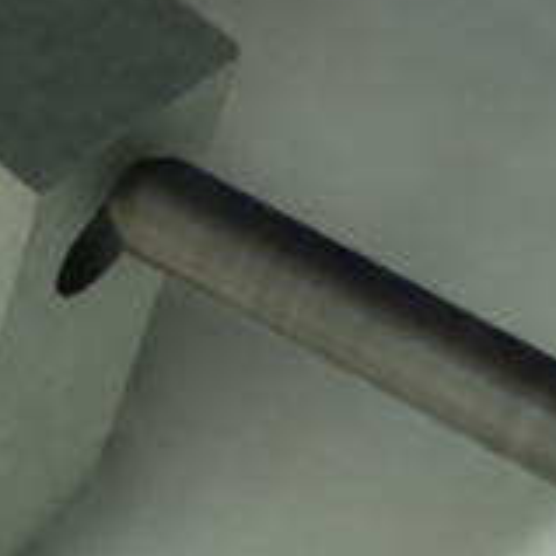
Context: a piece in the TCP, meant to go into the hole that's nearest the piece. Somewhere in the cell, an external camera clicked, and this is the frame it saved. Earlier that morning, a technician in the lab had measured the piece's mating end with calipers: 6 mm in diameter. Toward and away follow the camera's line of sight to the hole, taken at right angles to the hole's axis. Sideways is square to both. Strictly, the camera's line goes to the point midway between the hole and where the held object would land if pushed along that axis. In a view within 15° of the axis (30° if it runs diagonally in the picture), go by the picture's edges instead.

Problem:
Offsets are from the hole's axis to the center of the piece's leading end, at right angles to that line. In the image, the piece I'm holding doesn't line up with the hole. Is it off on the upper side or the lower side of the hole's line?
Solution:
upper

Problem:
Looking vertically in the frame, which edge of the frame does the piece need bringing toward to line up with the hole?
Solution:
The bottom edge

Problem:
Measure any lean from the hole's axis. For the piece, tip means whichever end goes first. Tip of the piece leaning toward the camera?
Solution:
Yes

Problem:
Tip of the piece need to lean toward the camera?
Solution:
No

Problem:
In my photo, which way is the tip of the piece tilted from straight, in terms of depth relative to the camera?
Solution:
Toward the camera

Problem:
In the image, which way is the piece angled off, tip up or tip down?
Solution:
Tip down

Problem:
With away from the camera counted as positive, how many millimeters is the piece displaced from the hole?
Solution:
-4.9 mm
